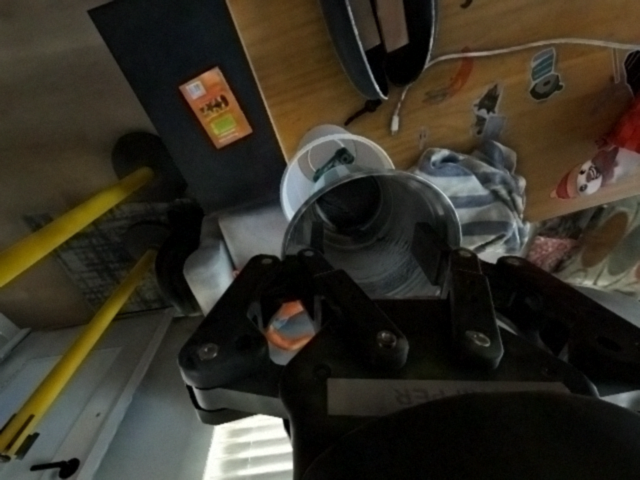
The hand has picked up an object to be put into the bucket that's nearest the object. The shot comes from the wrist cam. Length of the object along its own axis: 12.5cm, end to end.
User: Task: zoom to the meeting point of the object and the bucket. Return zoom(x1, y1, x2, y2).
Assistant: zoom(200, 70, 500, 370)
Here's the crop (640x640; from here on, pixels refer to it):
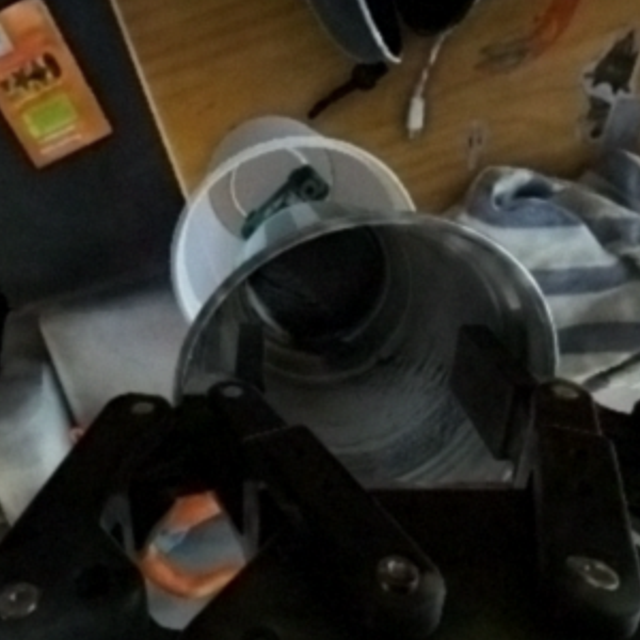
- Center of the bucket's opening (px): [297, 270]
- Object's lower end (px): [311, 273]
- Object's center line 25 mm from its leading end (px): [317, 290]
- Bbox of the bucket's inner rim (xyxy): [178, 146, 415, 368]
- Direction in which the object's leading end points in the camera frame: [-0.01, -0.42, 0.91]
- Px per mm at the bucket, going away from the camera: 2.0
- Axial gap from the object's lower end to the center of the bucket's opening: 5 mm
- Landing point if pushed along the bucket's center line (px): [310, 268]
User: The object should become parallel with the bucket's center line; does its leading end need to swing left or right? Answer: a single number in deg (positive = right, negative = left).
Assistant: -1
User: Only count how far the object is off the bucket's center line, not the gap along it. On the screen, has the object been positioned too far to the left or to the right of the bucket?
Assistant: It has been positioned too far to the right.
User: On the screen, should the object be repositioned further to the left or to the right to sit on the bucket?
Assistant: It should be repositioned further to the left.
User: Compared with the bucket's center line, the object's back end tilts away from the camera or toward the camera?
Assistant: Toward
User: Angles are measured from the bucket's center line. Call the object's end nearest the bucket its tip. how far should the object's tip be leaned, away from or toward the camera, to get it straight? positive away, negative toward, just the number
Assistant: -9°
